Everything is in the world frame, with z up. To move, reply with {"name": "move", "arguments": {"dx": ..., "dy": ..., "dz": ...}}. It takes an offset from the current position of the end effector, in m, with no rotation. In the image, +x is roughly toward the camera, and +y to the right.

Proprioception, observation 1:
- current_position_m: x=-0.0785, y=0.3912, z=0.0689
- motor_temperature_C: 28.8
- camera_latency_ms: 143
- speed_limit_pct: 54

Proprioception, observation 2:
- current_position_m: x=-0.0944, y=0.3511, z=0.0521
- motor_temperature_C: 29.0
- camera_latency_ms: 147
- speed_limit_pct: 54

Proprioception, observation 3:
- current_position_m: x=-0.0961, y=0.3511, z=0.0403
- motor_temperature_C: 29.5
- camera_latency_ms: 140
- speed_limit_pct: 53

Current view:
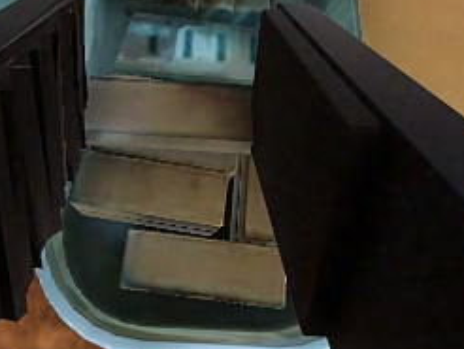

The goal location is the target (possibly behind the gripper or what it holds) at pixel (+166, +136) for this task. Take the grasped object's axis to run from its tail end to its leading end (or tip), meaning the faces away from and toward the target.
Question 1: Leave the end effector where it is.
{"name": "move", "arguments": {"dx": 0.0000, "dy": 0.0000, "dz": 0.0000}}
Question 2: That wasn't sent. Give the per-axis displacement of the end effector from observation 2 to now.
x=-0.0017, y=0.0000, z=-0.0118
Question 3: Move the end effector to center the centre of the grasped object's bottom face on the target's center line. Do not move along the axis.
{"name": "move", "arguments": {"dx": 0.0004, "dy": -0.0004, "dz": 0.0000}}
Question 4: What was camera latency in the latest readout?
140 ms
